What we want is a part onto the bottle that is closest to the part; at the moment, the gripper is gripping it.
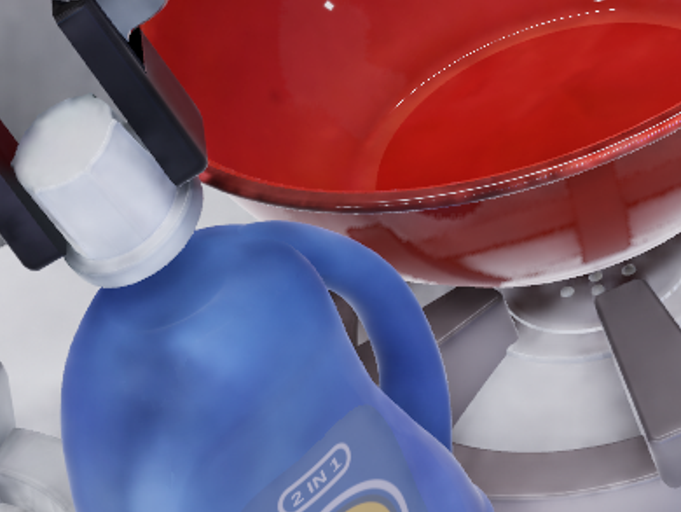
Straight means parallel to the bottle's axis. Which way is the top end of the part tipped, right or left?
It's tipped left.

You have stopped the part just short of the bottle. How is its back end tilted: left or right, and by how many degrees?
Left, 14°

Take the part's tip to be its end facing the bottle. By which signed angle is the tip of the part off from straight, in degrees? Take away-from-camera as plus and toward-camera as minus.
+7°

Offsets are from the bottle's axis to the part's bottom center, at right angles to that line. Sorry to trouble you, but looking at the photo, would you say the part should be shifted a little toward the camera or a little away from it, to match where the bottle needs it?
toward

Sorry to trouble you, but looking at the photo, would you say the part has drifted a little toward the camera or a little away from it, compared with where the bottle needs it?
away

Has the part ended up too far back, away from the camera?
Yes
